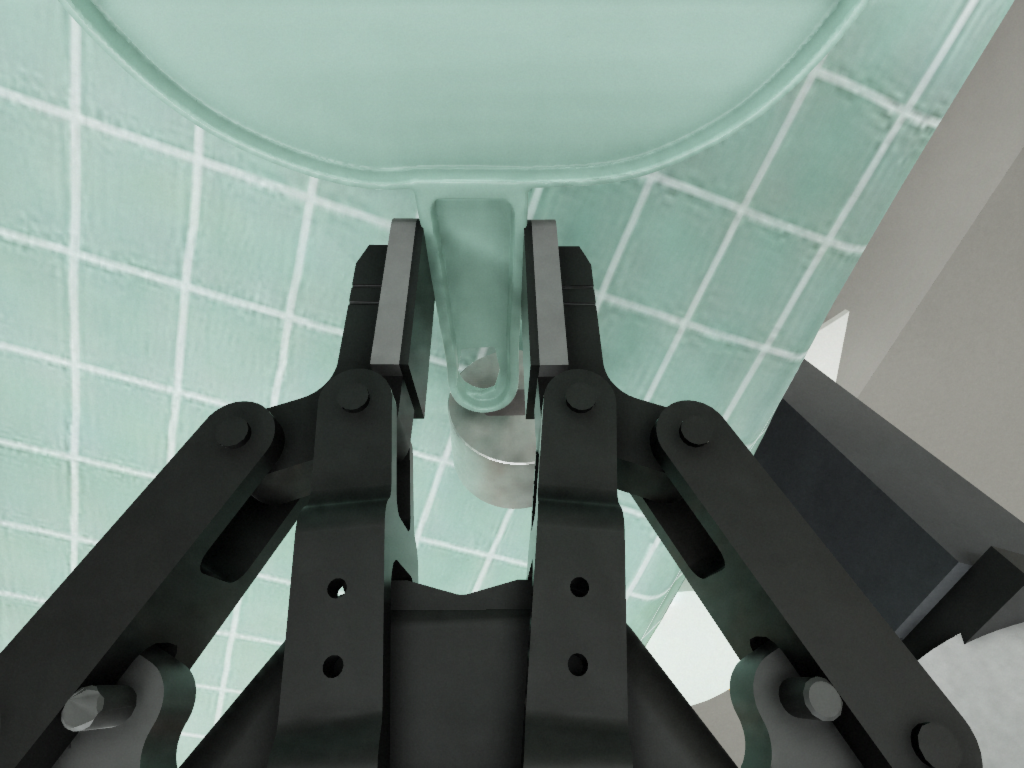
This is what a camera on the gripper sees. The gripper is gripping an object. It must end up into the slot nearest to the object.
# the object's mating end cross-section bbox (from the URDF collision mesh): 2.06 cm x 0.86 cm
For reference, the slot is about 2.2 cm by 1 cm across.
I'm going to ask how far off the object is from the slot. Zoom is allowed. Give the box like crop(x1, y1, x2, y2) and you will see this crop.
crop(380, 220, 640, 480)
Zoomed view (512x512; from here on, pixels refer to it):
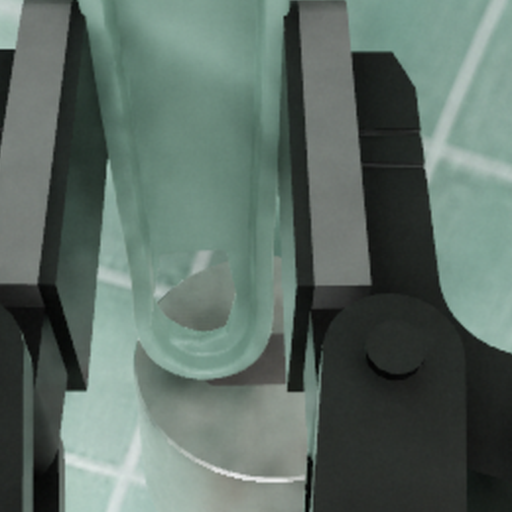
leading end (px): (205, 360)
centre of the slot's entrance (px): (271, 358)
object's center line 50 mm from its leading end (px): (191, 131)
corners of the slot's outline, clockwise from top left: (202, 334), (336, 333), (341, 384), (203, 385)
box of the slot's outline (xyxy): [202, 333, 341, 385]
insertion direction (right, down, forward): [-0.04, 0.60, 0.80]
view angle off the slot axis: 35°
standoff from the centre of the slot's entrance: 0.5 mm
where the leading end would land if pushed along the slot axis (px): (205, 362)

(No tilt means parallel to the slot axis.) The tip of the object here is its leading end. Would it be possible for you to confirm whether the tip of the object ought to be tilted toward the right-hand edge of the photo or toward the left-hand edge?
It ought to be tilted toward the left-hand edge.

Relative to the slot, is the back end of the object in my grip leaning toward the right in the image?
No

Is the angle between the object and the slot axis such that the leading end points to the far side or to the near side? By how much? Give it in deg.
far side, 1°

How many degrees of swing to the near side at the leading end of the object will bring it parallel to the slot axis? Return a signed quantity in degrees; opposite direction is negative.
+1

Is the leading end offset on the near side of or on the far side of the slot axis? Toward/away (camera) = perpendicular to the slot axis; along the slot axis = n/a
near side
